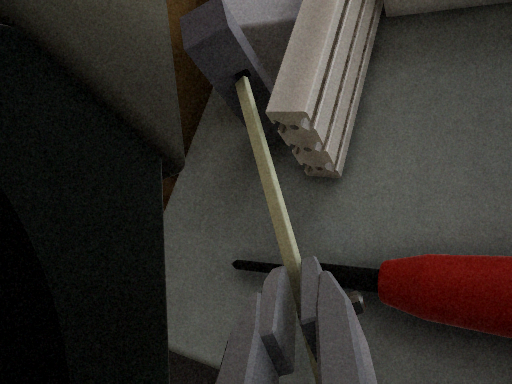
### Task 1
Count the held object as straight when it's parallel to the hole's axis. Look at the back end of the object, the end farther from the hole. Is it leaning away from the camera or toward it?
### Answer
Away
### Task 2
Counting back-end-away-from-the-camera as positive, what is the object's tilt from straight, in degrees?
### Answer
6 degrees
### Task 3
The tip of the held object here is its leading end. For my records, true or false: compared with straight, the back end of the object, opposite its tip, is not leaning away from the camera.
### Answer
False
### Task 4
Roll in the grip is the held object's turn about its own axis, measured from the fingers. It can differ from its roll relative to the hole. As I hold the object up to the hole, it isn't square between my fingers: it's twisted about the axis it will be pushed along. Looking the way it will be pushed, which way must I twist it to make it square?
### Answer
Clockwise
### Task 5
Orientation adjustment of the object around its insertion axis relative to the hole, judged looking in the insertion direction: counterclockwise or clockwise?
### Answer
clockwise
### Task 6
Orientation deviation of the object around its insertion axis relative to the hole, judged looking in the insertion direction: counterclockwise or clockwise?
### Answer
counterclockwise
